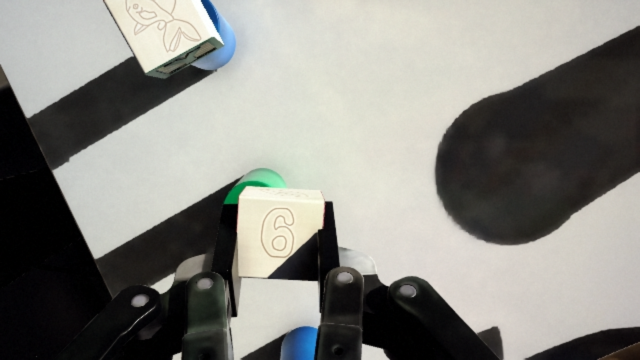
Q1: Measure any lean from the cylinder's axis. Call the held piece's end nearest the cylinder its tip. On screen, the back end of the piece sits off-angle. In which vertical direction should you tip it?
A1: Down
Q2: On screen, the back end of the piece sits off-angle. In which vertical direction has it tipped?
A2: Up
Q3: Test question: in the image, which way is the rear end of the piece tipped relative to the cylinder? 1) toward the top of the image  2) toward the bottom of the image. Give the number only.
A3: 1
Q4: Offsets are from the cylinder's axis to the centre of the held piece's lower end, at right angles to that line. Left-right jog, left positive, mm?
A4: 14 mm
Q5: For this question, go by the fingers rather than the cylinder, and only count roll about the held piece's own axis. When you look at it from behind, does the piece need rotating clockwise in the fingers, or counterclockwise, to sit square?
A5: counterclockwise
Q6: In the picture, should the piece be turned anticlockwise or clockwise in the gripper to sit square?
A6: anticlockwise
